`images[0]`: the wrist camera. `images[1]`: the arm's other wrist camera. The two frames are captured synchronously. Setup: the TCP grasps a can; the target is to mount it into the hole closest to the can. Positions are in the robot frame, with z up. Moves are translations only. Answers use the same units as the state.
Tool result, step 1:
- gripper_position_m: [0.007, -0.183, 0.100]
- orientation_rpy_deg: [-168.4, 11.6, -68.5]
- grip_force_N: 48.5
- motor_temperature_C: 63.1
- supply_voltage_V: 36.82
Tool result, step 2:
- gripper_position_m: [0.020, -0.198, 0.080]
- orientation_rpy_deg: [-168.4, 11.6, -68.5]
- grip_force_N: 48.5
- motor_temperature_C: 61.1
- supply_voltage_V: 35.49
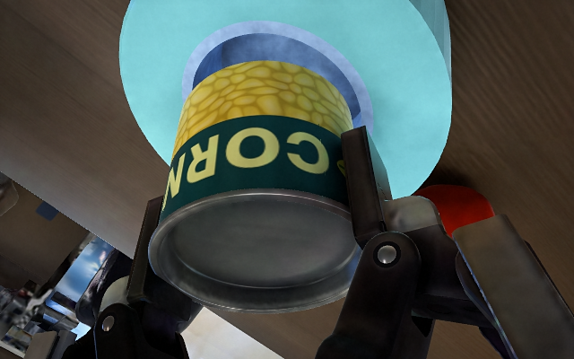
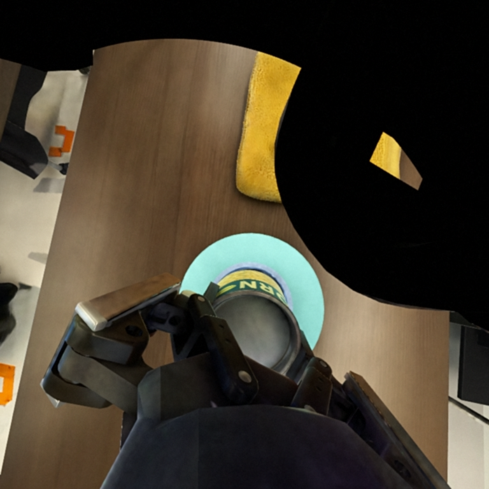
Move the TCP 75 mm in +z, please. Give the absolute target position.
[0.020, -0.198, 0.155]

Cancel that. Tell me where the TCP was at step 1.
[0.007, -0.183, 0.100]
